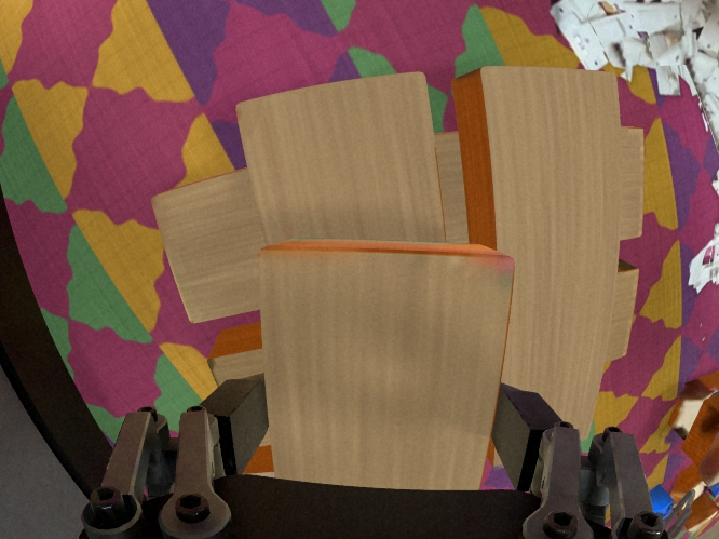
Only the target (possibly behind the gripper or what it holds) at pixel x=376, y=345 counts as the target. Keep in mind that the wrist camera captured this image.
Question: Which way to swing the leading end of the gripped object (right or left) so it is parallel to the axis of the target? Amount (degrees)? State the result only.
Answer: 7 deg left
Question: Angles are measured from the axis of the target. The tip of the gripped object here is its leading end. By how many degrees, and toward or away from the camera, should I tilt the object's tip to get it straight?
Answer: 12 degrees, toward the camera.
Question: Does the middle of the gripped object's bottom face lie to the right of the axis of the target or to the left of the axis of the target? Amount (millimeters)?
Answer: 0.3 mm left
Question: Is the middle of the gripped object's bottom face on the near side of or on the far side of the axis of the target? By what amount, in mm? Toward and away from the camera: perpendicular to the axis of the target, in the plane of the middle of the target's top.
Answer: 0.9 mm to the near side
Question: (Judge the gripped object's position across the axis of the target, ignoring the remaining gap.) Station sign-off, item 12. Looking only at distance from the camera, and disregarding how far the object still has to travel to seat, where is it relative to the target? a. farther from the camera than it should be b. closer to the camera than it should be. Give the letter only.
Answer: b
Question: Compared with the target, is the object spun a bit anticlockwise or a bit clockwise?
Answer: clockwise
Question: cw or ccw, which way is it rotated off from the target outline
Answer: cw
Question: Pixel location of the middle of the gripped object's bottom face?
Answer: (383, 371)
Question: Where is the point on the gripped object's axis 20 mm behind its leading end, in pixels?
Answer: (381, 393)
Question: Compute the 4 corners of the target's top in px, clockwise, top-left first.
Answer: (233, 102), (425, 70), (460, 481), (346, 507)
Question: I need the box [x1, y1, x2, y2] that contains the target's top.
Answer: [233, 70, 460, 507]
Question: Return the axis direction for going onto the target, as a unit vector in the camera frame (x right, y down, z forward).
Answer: [-0.14, -0.41, 0.90]
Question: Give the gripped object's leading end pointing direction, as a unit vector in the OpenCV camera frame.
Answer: [0.04, -0.24, 0.97]
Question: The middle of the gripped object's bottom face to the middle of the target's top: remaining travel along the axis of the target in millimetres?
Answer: 23.8 mm
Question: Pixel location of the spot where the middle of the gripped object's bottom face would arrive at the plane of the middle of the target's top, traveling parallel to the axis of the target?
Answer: (375, 344)
